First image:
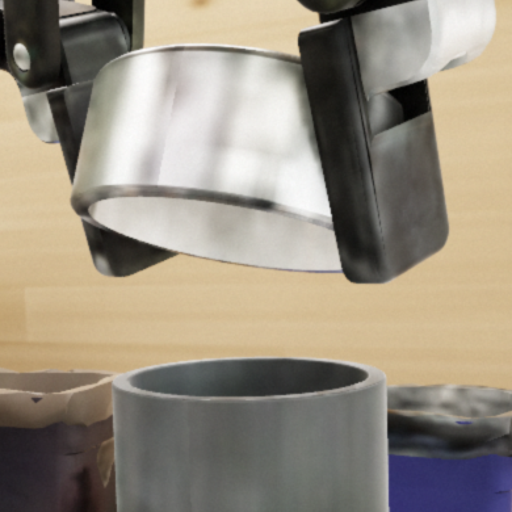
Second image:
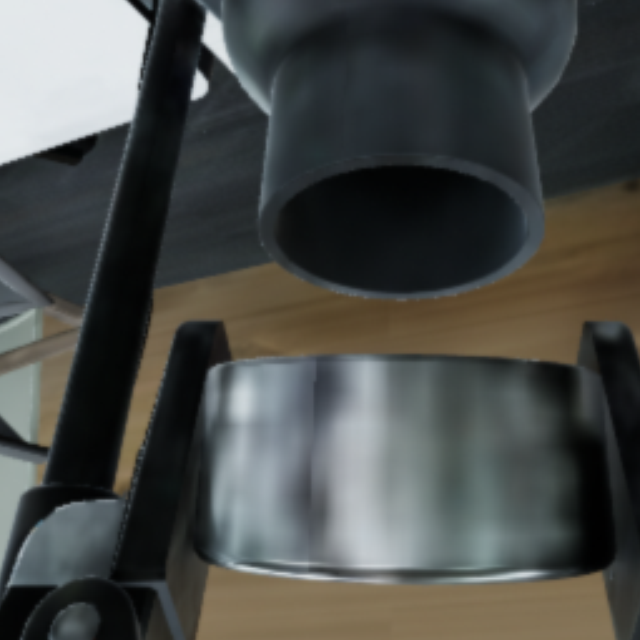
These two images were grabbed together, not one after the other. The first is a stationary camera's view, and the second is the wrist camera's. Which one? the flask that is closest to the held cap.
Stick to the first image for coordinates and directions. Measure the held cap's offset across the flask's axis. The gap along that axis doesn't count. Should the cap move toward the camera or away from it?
away
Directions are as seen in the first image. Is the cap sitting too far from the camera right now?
No
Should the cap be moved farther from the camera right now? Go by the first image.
Yes
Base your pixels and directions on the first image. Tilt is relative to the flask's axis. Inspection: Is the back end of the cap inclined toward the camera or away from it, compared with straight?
The back end is inclined 11° away from the camera.
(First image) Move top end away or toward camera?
toward
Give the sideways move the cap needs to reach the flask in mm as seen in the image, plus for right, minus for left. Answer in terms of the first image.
+2.4 mm
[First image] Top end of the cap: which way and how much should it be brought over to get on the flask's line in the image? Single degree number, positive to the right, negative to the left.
-12°
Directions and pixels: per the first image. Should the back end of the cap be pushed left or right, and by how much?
Left, 12°
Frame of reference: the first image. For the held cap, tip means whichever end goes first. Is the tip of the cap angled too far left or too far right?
Too far left
